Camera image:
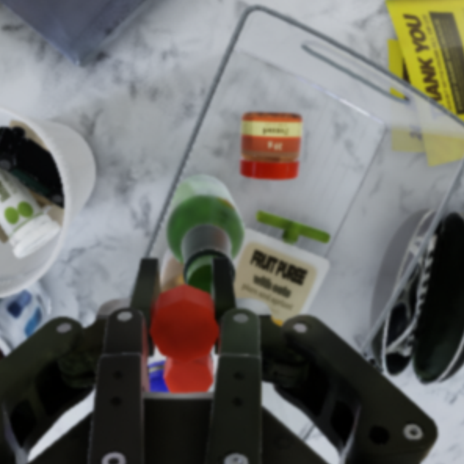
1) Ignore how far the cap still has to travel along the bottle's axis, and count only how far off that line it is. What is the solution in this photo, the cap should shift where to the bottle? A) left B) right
B
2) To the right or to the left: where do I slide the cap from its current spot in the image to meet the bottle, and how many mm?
To the right, 10 mm
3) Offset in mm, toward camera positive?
1 mm
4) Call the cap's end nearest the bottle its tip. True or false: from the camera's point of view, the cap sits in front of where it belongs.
True
